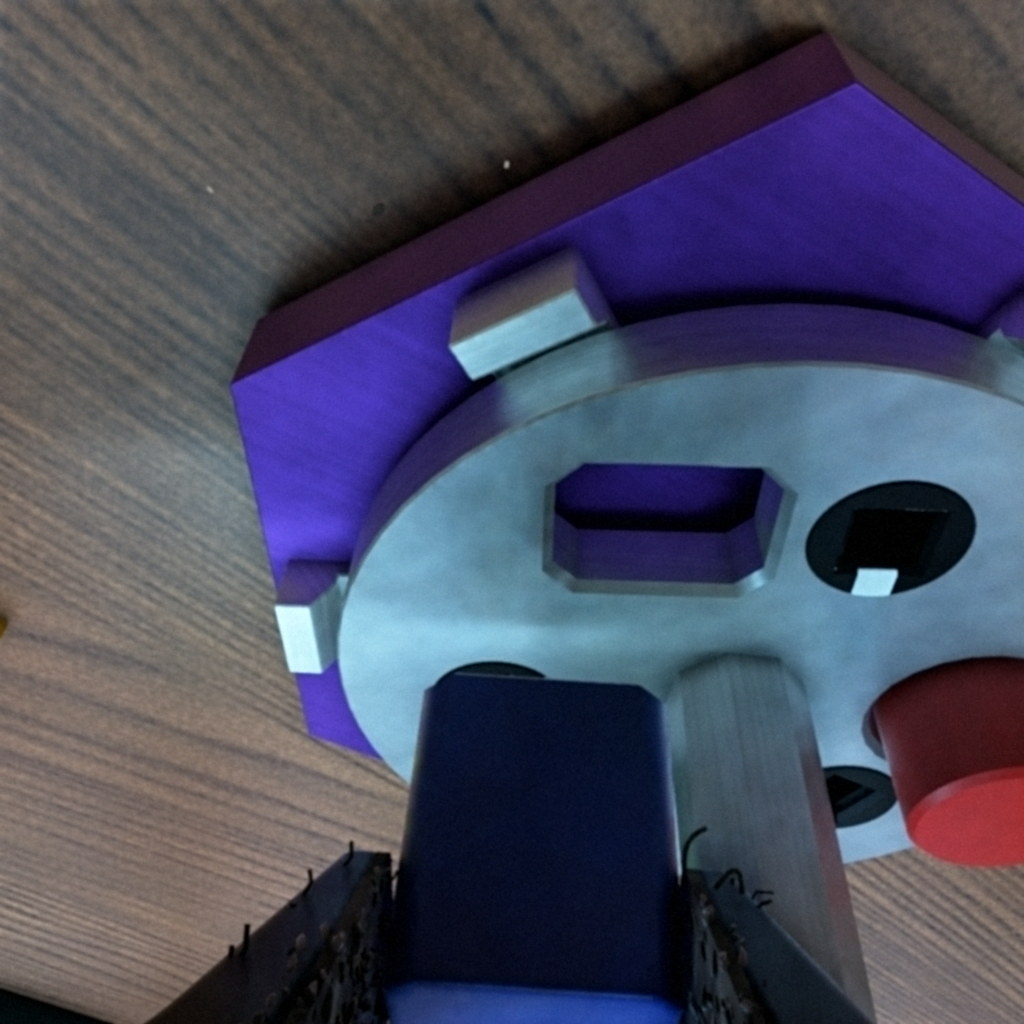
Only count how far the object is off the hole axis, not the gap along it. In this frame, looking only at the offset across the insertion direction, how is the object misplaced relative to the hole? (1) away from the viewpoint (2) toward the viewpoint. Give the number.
1
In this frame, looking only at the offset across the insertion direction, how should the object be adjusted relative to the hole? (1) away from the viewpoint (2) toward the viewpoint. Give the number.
2
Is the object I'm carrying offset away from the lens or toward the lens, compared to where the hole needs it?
It's offset away from the lens.
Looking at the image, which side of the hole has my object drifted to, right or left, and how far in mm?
Left, 15 mm
